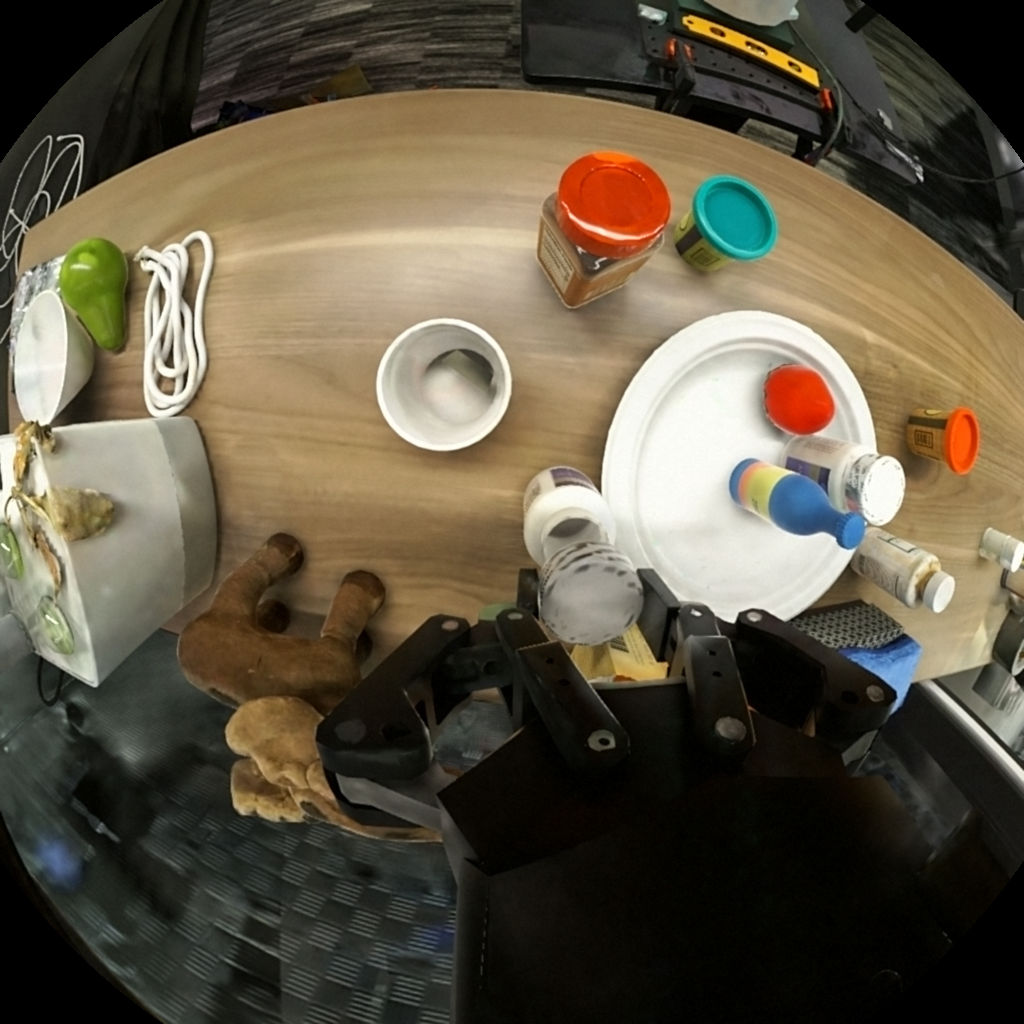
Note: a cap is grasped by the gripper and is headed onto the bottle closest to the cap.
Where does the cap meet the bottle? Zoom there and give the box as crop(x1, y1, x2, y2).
crop(450, 460, 660, 670)
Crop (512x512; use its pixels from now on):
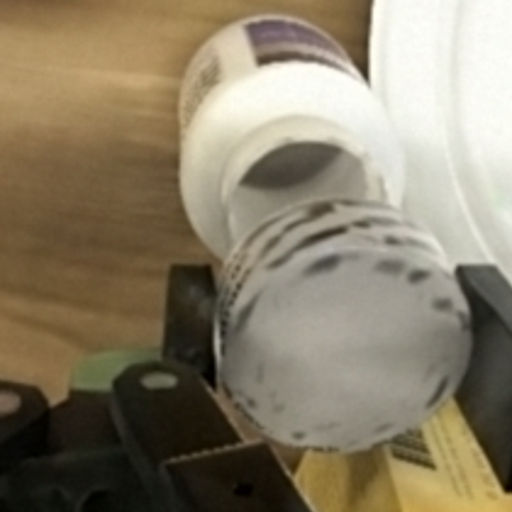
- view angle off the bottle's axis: 22°
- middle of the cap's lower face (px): (333, 297)
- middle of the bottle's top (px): (306, 215)

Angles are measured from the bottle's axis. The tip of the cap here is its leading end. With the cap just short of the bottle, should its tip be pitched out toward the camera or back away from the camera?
Back away from the camera
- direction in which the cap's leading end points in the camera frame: [0.03, -0.37, 0.93]
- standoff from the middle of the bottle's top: 24 mm
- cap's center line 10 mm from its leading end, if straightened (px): (342, 324)

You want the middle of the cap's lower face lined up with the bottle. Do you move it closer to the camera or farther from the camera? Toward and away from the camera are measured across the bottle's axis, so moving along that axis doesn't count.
closer

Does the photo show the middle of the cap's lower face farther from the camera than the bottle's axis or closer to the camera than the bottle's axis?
farther
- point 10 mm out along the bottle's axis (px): (313, 235)
